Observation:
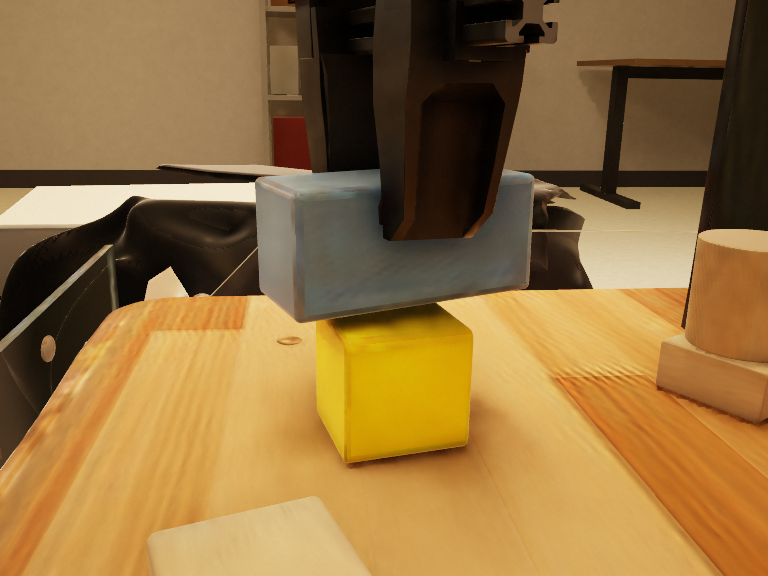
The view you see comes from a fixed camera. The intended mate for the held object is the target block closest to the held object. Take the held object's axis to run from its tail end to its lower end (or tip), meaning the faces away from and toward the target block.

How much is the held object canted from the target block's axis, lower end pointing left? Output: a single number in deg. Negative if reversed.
-1.4

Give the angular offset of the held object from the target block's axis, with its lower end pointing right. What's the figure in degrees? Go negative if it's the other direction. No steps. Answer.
1.4

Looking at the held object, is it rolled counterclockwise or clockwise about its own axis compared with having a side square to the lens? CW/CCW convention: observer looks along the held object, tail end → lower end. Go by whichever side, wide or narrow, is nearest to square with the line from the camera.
counterclockwise

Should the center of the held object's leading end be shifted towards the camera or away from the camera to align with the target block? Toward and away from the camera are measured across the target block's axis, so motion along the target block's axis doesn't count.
towards

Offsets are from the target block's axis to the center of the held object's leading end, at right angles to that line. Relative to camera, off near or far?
Far

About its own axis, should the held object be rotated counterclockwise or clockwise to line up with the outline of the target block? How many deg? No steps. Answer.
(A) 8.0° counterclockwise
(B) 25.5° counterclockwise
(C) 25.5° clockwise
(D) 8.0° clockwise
D
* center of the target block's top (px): (391, 315)
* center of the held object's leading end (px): (394, 291)
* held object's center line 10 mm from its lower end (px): (394, 251)
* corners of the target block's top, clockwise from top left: (313, 302), (429, 293), (476, 330), (343, 342)
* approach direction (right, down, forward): [-0.02, 0.96, 0.28]
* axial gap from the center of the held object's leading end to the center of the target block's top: 3.6 mm
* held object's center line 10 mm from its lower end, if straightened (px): (395, 251)
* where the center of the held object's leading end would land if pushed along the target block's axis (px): (394, 305)
